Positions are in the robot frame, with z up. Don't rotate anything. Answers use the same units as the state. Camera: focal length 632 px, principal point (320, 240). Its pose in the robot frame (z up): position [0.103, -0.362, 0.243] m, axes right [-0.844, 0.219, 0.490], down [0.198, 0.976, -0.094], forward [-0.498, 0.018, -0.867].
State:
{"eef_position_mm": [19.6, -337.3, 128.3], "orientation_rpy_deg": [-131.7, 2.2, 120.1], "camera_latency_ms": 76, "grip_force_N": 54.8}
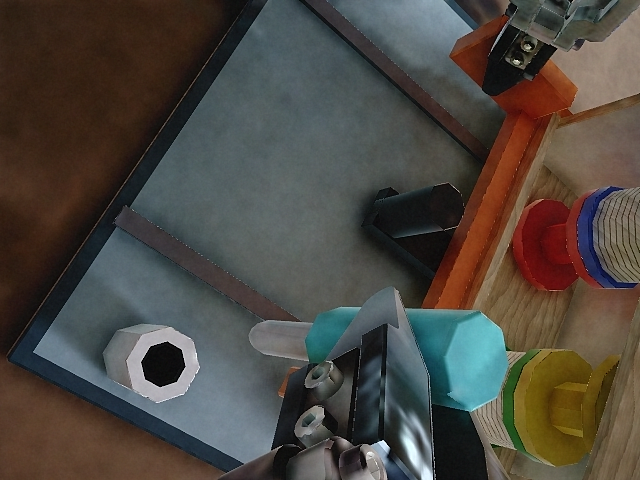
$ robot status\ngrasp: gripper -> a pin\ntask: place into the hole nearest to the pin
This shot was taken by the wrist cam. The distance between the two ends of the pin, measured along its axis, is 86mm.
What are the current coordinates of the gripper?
[19.6, -337.3, 128.3]
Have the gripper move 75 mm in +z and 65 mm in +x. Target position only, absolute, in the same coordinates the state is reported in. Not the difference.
[84.6, -337.3, 203.3]
